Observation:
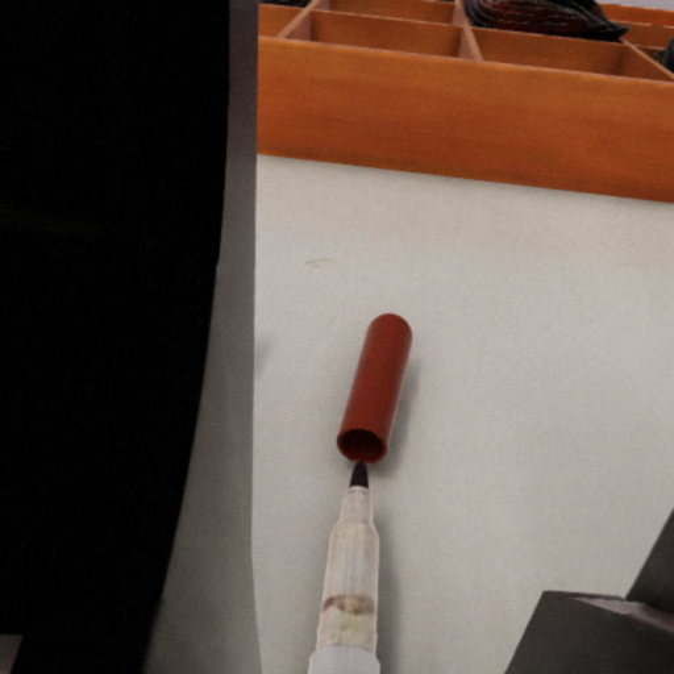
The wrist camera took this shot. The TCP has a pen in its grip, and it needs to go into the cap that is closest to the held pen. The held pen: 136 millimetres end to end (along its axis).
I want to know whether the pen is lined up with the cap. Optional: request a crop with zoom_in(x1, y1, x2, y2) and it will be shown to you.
zoom_in(220, 350, 510, 640)
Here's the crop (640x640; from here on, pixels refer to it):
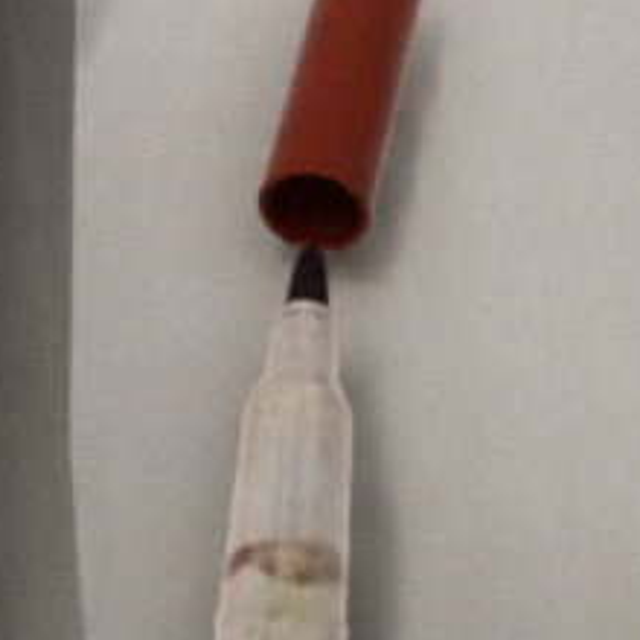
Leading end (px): (311, 247)
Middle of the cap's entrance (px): (313, 212)
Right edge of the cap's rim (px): (360, 225)
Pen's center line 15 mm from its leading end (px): (299, 400)
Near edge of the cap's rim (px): (321, 178)
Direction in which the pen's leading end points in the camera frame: [0.09, -0.63, 0.77]
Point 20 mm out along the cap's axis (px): (270, 381)
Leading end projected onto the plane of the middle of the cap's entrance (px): (336, 148)
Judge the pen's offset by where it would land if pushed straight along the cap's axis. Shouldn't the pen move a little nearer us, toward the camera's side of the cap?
No
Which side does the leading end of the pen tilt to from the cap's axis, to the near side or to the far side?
Near side
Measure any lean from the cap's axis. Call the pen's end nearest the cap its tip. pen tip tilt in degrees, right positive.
-7
